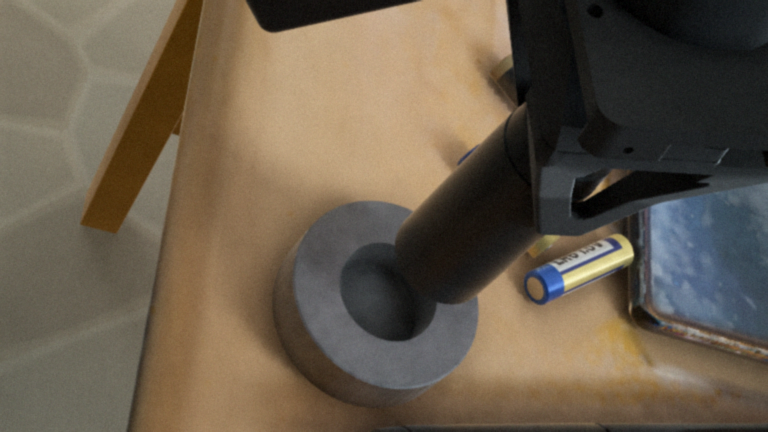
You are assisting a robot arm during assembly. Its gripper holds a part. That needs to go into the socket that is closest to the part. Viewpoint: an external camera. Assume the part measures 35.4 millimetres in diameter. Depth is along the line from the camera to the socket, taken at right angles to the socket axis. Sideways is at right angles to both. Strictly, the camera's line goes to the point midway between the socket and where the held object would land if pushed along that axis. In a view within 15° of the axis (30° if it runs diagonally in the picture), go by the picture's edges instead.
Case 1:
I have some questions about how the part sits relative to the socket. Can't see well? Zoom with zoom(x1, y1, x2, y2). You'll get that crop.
zoom(290, 90, 610, 410)
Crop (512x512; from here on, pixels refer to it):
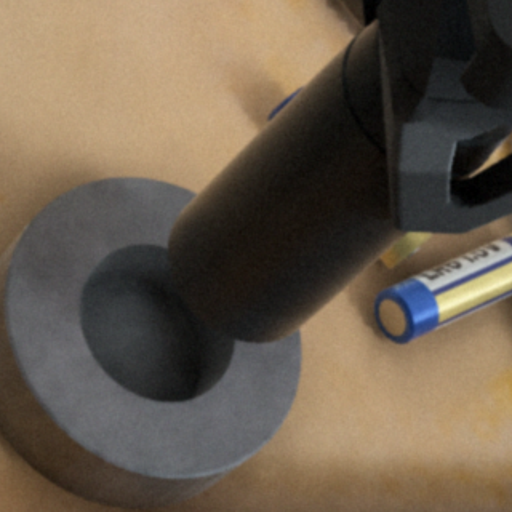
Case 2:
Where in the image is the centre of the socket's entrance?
[158, 322]
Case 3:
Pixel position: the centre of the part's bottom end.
[242, 267]
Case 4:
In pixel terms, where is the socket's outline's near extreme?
[104, 371]
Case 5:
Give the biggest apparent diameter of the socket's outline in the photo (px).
170 px
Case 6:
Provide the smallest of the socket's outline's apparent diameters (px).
141 px
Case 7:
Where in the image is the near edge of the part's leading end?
[192, 313]
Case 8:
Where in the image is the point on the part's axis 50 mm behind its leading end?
[355, 160]
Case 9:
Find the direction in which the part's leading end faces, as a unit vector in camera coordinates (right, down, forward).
[-0.40, 0.44, 0.80]
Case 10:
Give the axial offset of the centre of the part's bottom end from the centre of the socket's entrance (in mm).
31 mm
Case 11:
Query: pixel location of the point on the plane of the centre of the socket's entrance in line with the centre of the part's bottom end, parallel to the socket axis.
[183, 321]
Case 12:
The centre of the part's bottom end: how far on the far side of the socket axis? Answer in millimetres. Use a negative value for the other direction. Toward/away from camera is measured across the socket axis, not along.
5
